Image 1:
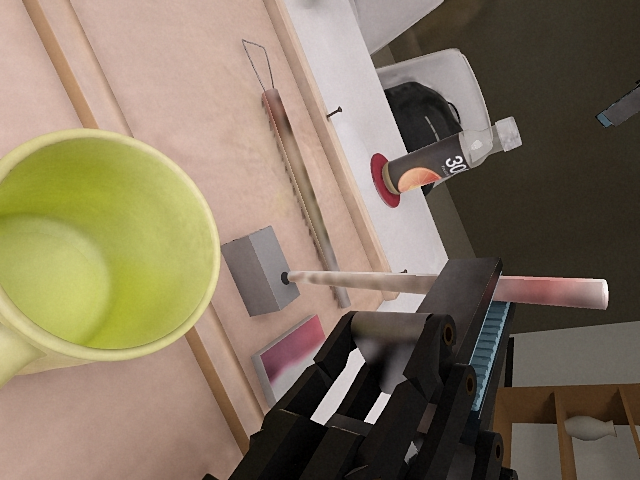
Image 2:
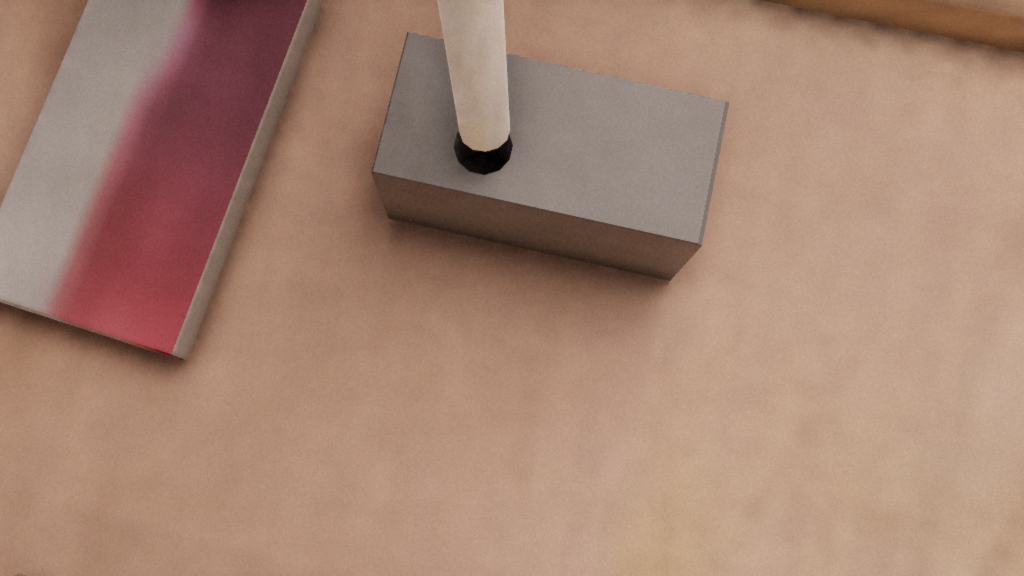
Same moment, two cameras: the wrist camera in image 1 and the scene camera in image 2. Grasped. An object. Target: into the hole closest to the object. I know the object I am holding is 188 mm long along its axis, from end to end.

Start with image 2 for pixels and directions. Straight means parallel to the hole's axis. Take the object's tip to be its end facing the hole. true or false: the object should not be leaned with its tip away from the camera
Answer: false

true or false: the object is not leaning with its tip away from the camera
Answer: true

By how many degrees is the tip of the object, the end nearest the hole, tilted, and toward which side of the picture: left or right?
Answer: 3.4° to the right

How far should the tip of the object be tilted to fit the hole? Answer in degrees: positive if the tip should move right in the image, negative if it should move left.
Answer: -3.4°

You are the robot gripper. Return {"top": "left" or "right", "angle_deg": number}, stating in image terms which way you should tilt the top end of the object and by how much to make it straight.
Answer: {"top": "right", "angle_deg": 3.4}
